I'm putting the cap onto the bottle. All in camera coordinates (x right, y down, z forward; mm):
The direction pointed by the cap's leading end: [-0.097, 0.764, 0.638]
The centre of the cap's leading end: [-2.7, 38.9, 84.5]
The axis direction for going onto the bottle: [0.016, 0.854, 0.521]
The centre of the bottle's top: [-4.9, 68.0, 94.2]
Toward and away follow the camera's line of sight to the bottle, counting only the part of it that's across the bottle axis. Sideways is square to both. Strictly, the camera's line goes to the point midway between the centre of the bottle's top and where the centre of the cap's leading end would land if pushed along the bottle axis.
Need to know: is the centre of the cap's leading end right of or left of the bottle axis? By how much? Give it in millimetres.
right, 3.5 mm

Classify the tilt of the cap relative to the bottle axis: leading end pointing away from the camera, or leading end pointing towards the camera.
away

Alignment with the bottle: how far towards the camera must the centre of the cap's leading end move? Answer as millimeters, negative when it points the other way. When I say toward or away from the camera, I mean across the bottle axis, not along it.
6.6

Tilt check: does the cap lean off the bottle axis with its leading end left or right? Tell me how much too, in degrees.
left, 6°
